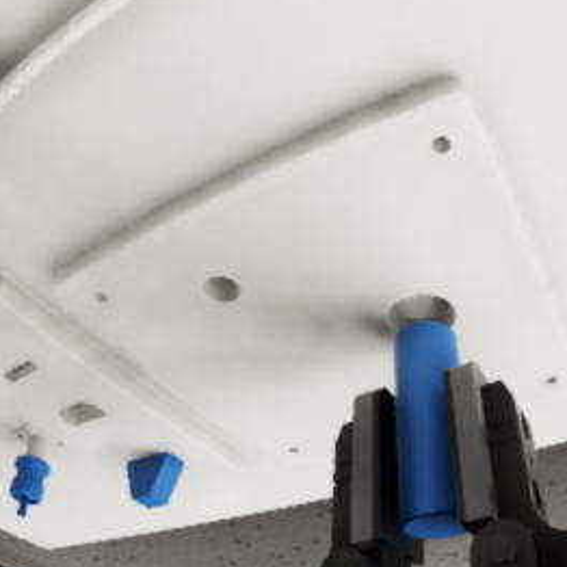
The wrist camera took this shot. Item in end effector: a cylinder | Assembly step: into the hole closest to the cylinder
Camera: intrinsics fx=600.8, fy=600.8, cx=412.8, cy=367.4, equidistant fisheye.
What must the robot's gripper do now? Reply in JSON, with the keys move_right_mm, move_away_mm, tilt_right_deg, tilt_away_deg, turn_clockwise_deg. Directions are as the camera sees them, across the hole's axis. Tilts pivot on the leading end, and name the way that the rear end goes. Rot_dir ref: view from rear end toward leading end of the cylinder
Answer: {"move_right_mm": -0.5, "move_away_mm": -3.9, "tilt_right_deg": 0, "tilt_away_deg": 0, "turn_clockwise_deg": 0}
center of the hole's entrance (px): x=421, y=318
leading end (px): x=424, y=340
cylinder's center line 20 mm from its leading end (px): x=430, y=408
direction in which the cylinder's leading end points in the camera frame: [-0.05, -0.82, 0.57]
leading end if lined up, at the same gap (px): x=422, y=330
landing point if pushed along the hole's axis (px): x=423, y=328
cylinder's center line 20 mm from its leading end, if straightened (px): x=430, y=408
